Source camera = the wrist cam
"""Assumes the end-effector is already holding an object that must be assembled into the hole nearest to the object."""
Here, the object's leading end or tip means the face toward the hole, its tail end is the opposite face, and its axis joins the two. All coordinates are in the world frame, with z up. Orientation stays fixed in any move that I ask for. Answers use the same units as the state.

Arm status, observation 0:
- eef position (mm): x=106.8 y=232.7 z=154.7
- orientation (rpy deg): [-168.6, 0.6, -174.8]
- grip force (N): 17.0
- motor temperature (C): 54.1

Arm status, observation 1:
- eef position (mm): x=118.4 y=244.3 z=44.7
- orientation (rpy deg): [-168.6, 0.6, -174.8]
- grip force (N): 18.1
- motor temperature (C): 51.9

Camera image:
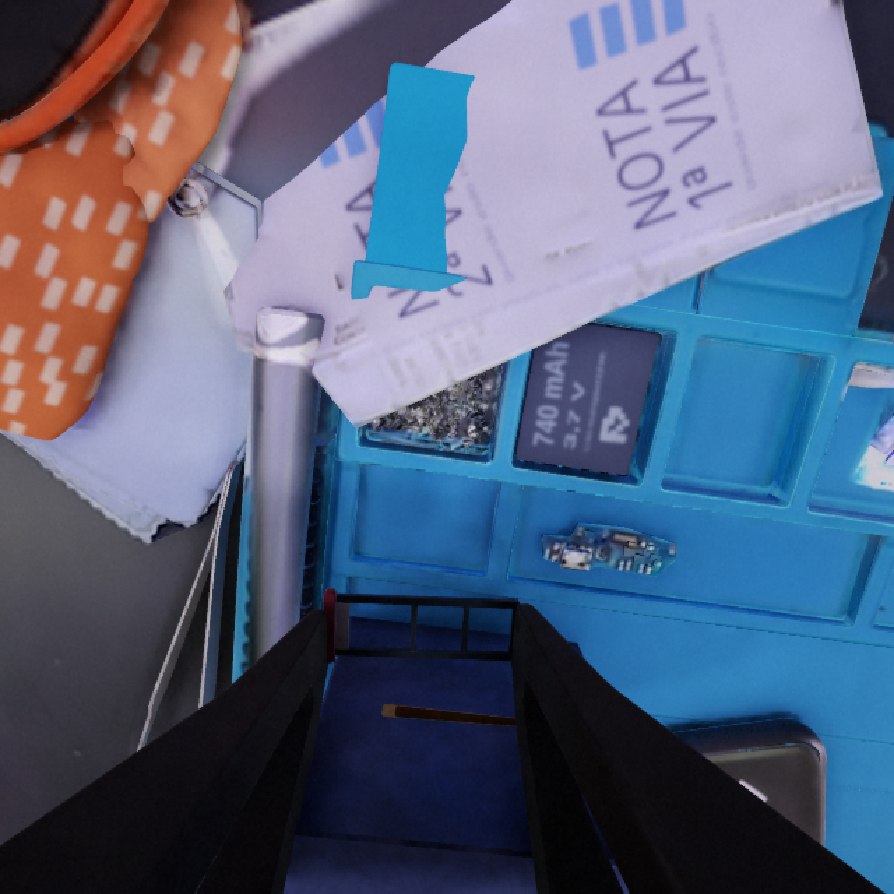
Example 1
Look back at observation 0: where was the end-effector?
x=106.8 y=232.7 z=154.7
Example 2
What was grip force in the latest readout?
18.1 N
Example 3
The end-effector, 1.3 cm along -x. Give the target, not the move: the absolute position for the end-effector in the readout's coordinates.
x=105.4 y=244.3 z=44.7
